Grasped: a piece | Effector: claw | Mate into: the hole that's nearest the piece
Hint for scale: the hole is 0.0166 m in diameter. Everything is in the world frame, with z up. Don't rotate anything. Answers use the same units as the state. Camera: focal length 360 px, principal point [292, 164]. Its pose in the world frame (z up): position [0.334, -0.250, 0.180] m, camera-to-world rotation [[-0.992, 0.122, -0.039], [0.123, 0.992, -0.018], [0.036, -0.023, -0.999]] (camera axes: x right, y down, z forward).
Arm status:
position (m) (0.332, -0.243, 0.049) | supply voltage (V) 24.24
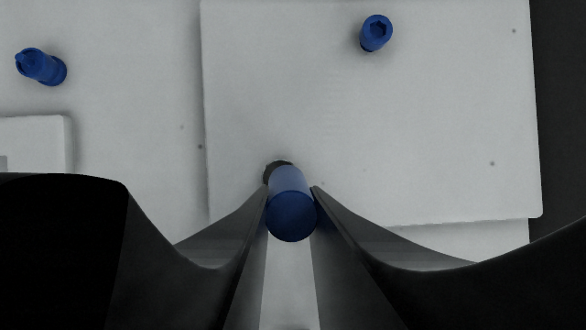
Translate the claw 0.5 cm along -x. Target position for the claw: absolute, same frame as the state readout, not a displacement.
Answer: (0.327, -0.243, 0.049)

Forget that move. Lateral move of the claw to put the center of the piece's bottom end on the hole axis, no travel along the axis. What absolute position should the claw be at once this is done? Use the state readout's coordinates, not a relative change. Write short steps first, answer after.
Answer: Now at (0.332, -0.243, 0.049)
Move by (0.003, -0.002, 0.000)
x: 0.332 + 0.003 = 0.335
y: -0.243 - 0.002 = -0.245
z: 0.049 + 0.000 = 0.049
So: (0.335, -0.245, 0.049)

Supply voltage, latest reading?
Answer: 24.24 V
